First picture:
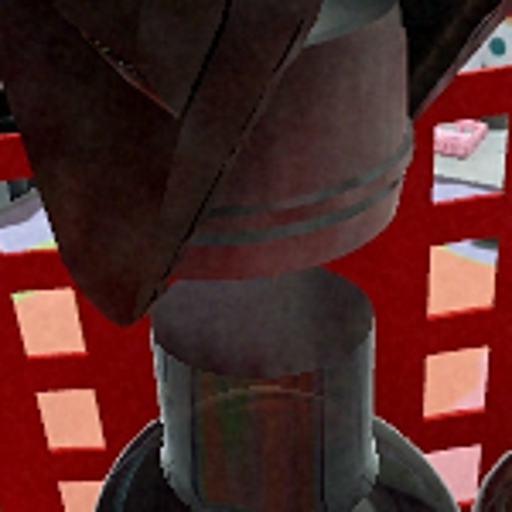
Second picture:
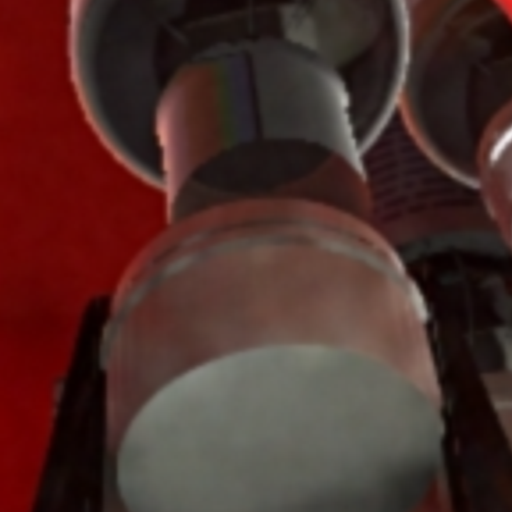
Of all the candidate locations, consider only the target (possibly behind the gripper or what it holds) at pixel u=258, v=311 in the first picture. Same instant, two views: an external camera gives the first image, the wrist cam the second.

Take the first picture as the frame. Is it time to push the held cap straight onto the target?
Not yet. Move the held cap 2 mm to the right and 1 mm away from the viewer. Then push it straight on.
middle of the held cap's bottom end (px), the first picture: (229, 202)
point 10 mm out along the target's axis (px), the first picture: (252, 216)
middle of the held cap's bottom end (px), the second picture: (261, 311)
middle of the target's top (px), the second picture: (271, 220)
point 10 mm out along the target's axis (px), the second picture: (283, 293)
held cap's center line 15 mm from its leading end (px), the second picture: (279, 449)
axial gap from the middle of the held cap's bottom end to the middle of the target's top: 12 mm
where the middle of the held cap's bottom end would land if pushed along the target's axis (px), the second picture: (248, 220)
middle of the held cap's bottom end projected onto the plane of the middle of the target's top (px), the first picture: (237, 319)
